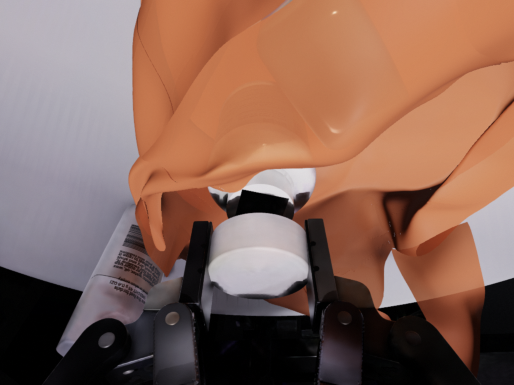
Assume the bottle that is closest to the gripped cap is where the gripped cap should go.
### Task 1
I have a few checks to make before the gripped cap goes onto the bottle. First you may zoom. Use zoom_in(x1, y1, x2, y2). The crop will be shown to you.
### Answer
zoom_in(180, 130, 340, 290)
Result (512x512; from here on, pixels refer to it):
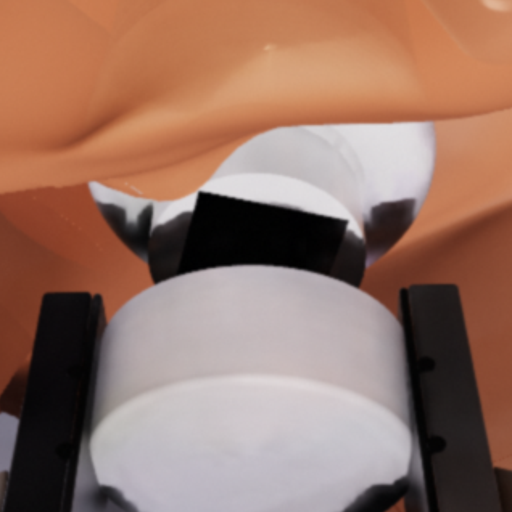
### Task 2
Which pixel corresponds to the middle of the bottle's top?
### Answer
[256, 261]
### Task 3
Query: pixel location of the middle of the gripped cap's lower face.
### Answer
[254, 362]
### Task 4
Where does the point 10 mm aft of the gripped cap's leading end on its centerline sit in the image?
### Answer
[253, 431]
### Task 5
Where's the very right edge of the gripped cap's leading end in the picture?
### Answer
[408, 364]
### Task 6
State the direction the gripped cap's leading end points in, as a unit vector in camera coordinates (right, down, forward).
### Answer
[0.02, -0.74, 0.67]
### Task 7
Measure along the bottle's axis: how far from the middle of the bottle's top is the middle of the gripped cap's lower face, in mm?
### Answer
19 mm
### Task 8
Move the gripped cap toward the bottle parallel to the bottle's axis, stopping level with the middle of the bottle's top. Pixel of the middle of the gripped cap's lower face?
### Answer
[256, 262]
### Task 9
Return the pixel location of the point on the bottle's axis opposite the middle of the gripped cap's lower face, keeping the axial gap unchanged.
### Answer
[254, 360]
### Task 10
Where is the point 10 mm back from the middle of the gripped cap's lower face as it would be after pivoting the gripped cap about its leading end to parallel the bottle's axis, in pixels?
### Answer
[253, 422]
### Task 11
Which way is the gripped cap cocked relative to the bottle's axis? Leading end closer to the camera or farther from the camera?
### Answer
Closer
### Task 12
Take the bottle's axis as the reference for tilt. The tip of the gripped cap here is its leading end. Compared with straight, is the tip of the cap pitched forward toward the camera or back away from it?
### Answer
The tip is pitched forward toward the camera.
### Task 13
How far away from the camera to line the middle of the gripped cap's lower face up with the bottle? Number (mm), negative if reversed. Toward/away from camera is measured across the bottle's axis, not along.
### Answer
0
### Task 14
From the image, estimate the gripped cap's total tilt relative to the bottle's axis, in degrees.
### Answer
10.0
